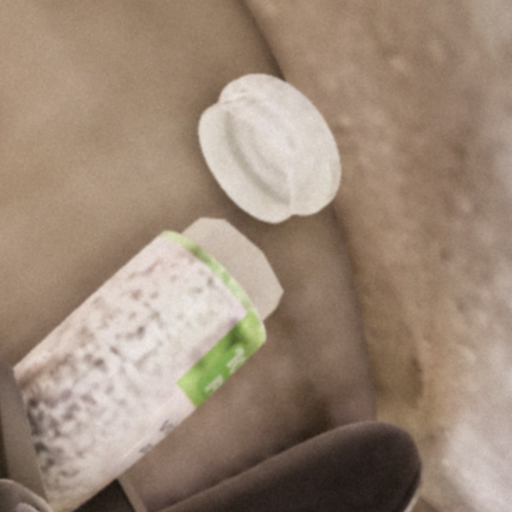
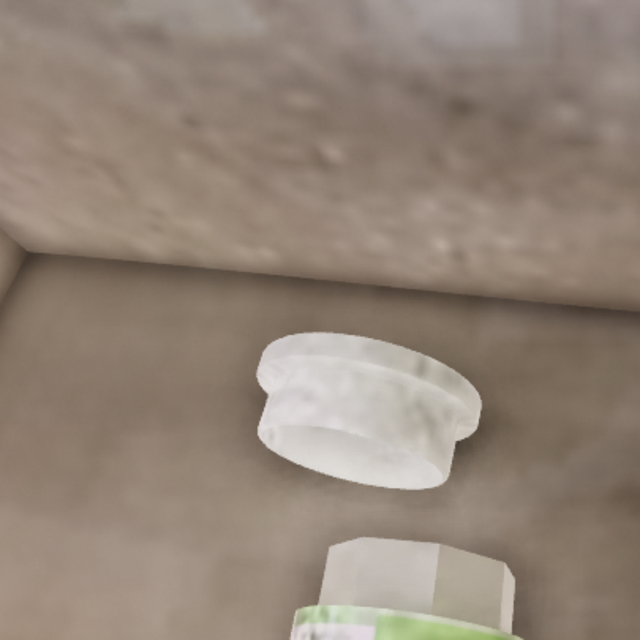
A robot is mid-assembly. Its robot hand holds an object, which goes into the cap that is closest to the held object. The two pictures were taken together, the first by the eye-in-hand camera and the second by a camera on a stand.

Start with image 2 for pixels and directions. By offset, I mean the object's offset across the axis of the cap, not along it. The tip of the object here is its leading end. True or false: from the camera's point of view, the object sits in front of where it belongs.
True

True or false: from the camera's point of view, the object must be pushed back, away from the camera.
True

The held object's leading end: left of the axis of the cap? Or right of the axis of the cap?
right

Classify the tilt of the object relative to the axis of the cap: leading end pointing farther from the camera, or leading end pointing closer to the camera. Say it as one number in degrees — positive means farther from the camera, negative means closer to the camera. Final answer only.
3.9

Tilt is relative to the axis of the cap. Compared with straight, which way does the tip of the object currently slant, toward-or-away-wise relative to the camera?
Away from the camera

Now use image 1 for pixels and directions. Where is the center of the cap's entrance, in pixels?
(242, 166)

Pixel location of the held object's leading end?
(239, 262)

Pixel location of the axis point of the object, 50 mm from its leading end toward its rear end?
(51, 431)

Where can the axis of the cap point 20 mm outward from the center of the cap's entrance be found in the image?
(168, 215)

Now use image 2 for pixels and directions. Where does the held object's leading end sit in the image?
(423, 562)

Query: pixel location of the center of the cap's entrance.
(352, 458)

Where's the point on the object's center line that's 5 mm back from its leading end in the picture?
(417, 604)

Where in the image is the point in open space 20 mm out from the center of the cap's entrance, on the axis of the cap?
(317, 601)

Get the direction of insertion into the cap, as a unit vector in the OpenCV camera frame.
[0.20, -0.87, 0.44]

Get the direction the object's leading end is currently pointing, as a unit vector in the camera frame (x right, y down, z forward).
[0.14, -0.85, 0.50]

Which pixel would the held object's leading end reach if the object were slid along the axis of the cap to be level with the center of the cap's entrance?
(443, 460)

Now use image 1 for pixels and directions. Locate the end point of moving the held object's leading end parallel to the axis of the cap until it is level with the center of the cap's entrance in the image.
(285, 228)
